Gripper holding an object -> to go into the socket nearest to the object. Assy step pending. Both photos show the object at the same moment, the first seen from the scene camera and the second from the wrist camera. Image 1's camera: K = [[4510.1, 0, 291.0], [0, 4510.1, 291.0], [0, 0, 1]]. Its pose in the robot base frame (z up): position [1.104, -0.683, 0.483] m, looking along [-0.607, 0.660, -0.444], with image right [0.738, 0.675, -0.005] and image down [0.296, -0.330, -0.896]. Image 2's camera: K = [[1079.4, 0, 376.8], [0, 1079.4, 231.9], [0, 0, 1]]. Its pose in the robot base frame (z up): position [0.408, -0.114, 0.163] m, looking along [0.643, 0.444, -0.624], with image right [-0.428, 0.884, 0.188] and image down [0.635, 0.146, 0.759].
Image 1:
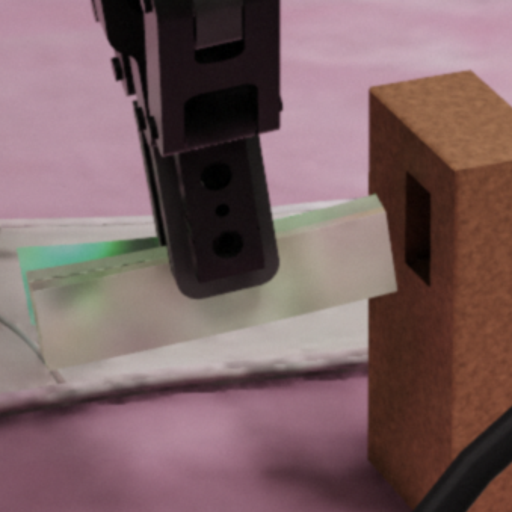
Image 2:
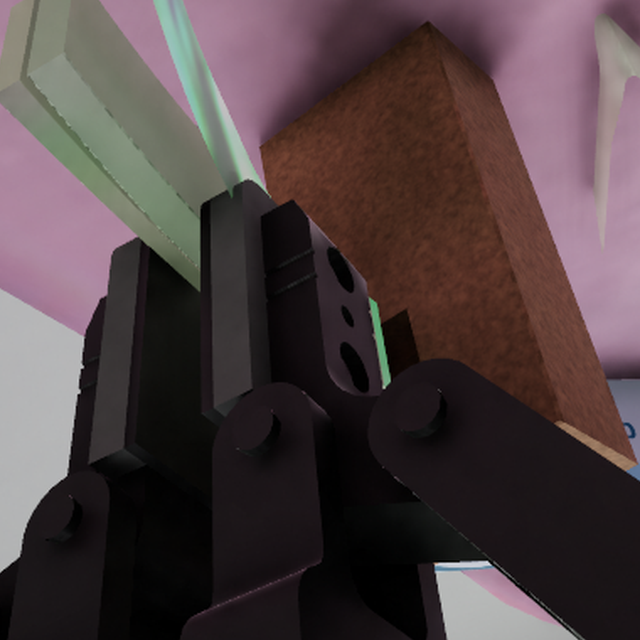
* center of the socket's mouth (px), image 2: [389, 380]
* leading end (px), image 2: [359, 357]
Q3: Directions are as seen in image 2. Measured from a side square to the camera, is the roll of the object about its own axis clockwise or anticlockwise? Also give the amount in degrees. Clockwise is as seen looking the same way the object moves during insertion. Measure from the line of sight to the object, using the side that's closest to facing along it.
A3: clockwise, 26°
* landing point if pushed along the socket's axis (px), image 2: [386, 371]
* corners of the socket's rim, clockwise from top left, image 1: [405, 169], [430, 194], [429, 287], [405, 262]
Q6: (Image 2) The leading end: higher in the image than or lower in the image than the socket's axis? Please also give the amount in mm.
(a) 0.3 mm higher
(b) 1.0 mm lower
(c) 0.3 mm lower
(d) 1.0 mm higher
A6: d
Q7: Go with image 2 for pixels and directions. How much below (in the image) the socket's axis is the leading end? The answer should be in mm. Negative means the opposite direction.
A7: -1.0
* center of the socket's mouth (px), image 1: [417, 228]
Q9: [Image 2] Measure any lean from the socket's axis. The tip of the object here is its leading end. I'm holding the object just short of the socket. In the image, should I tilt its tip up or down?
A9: Up
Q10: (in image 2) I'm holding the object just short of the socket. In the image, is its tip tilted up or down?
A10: Down
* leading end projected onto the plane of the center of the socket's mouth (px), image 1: [418, 236]
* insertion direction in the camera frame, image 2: [0.62, 0.40, 0.68]
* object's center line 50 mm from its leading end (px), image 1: [157, 292]
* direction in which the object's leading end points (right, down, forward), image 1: [0.97, -0.21, 0.11]
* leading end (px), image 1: [386, 242]
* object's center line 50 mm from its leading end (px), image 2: [174, 164]
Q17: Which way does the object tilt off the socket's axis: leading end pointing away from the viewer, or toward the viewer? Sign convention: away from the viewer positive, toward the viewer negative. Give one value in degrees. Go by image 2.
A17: +1
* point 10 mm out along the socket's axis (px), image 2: [351, 360]
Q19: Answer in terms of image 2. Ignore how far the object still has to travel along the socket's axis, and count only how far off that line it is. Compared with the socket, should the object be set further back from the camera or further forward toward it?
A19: Further forward
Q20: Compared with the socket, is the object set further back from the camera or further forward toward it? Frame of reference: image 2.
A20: Further back
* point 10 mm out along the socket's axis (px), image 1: [374, 236]
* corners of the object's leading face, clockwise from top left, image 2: [328, 326], [377, 303], [392, 391], [340, 415]
